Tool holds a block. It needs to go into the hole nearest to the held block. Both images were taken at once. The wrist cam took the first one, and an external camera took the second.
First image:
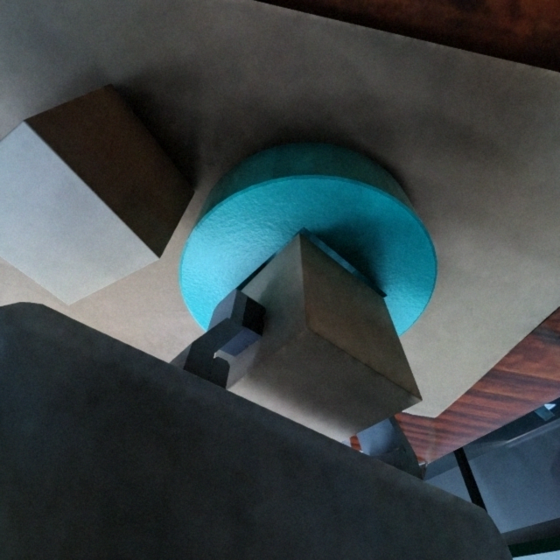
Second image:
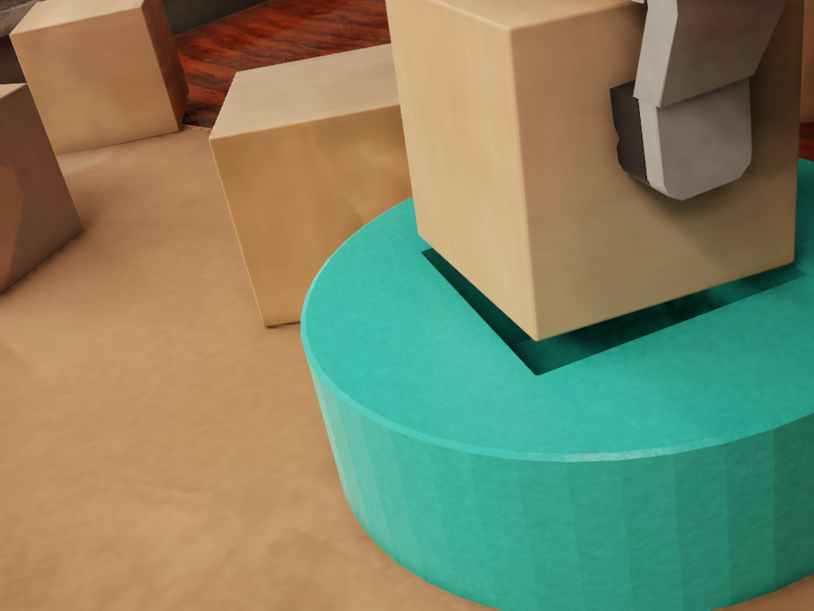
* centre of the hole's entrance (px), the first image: x=305, y=296
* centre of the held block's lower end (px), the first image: x=304, y=302
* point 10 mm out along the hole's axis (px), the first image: x=306, y=310
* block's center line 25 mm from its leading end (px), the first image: x=307, y=337
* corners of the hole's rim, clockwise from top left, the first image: x=224, y=297, x=303, y=226, x=388, y=295, x=306, y=346
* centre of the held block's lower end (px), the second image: x=591, y=248
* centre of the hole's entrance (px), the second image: x=597, y=262
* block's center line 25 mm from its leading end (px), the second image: x=586, y=138
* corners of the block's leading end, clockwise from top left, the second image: x=417, y=235, x=633, y=177, x=795, y=263, x=535, y=343
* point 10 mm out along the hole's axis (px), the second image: x=593, y=221
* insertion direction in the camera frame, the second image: [0.18, 0.85, 0.50]
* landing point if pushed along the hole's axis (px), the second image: x=593, y=263
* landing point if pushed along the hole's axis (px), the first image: x=303, y=297
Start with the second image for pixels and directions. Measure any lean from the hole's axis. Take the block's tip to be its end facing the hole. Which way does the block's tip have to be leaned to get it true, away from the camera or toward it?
Away
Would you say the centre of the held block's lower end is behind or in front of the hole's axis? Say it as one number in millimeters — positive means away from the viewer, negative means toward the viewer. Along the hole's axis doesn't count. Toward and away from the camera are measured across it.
-0.2
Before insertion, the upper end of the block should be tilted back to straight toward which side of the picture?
Left
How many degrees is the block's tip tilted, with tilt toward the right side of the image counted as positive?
-3.0°
